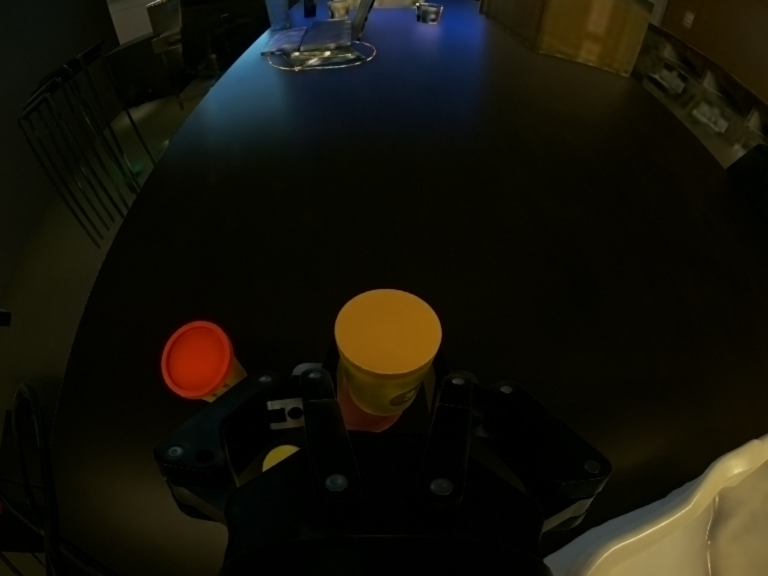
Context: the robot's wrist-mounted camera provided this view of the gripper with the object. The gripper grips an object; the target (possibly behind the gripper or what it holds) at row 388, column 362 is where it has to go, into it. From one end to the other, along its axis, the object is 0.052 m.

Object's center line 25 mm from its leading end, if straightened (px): x=383, y=370
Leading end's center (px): x=382, y=385
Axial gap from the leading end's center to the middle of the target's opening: 1.37 cm
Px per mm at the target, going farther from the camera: 1.6

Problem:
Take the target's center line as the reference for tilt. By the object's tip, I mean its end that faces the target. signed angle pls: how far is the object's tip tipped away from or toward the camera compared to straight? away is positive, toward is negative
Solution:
-12°

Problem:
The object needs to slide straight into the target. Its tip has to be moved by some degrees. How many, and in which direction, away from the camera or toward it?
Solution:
12 degrees, away from the camera.

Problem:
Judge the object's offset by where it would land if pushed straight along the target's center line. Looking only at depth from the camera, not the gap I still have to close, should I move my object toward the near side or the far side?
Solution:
Toward the far side.
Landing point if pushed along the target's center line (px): x=382, y=391
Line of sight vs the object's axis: 28 degrees

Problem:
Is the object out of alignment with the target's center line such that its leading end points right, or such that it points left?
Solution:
Left
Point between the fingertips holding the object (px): x=384, y=352
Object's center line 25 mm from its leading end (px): x=385, y=361
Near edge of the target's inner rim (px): x=364, y=426
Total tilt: 12 degrees
